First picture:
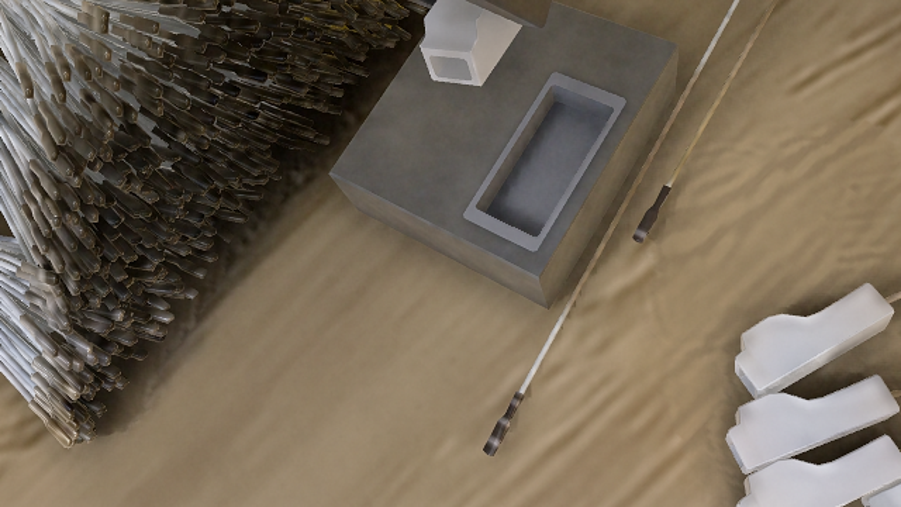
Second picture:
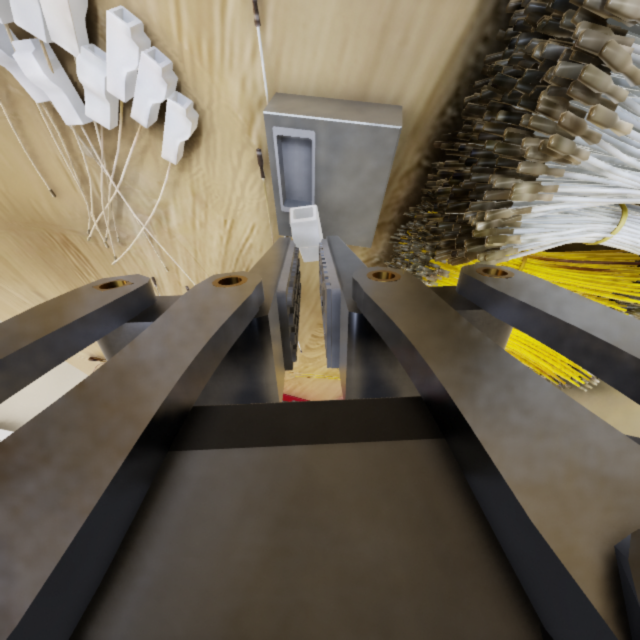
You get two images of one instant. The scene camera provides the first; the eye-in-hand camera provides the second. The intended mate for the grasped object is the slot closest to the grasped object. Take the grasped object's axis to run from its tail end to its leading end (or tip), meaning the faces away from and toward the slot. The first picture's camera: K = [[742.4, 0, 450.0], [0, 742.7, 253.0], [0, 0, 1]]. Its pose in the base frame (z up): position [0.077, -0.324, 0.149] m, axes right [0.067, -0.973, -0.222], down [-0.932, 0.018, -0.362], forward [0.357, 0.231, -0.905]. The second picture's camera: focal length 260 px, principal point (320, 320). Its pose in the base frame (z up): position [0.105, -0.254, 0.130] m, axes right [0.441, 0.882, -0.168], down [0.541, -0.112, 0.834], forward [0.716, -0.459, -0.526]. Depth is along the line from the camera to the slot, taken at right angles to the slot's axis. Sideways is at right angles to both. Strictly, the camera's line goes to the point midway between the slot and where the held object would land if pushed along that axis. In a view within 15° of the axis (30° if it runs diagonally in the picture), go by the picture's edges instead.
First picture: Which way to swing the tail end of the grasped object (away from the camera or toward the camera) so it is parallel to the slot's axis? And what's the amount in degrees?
18° toward
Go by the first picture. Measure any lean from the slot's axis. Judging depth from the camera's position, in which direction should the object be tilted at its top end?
Toward the camera's position
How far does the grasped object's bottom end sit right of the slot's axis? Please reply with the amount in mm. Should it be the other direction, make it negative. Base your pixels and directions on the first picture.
-4.0
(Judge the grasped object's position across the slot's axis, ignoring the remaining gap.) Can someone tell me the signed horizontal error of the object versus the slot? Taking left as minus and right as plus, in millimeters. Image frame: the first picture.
-4.0 mm
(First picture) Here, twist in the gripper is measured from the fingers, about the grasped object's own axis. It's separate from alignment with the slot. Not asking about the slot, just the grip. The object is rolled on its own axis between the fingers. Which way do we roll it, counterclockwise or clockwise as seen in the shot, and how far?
Clockwise, 8°
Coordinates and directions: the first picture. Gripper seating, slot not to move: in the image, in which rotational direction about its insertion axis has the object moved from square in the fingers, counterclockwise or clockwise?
Counterclockwise
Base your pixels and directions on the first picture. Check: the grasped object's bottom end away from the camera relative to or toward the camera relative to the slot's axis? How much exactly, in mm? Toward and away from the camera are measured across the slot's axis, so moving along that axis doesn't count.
11.8 mm away
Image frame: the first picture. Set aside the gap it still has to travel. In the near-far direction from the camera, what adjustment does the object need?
Move it nearer the camera.
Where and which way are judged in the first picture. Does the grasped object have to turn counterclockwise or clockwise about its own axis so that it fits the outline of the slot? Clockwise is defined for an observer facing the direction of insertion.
clockwise
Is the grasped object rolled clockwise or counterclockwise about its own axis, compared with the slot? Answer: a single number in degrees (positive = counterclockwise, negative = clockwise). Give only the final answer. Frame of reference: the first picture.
8
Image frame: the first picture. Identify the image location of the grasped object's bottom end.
(491, 34)
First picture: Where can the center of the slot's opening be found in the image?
(545, 157)
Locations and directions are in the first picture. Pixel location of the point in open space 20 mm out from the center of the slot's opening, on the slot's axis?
(532, 102)
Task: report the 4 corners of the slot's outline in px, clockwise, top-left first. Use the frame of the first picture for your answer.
(552, 83), (615, 108), (537, 238), (474, 207)
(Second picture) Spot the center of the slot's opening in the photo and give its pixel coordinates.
(295, 176)
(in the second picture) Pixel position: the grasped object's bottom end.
(309, 229)
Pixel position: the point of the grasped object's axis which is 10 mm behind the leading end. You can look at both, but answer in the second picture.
(310, 250)
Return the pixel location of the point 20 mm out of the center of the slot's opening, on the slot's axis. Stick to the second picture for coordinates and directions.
(285, 204)
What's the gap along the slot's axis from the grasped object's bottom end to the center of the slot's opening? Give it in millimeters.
25.7 mm
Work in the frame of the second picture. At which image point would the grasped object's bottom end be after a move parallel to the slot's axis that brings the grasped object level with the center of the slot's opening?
(319, 192)
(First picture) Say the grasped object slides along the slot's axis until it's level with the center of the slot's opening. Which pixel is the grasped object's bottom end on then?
(513, 113)
